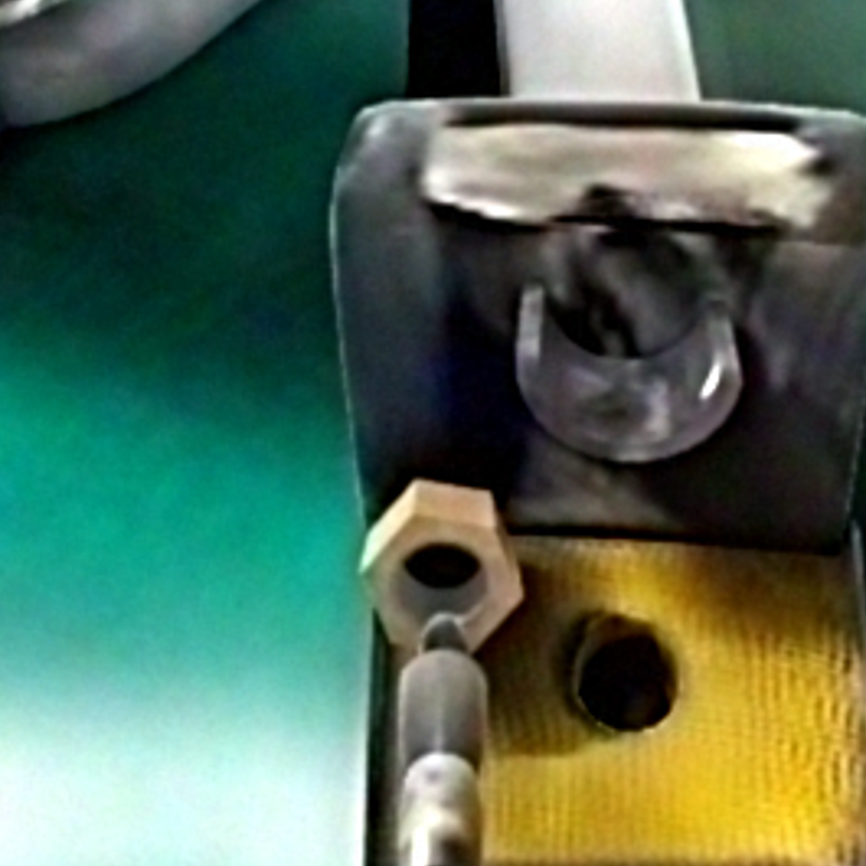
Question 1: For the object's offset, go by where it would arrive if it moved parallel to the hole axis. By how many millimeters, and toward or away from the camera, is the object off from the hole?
2.6 mm away from the camera.

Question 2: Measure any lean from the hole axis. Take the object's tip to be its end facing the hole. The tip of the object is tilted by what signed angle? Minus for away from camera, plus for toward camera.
+14°
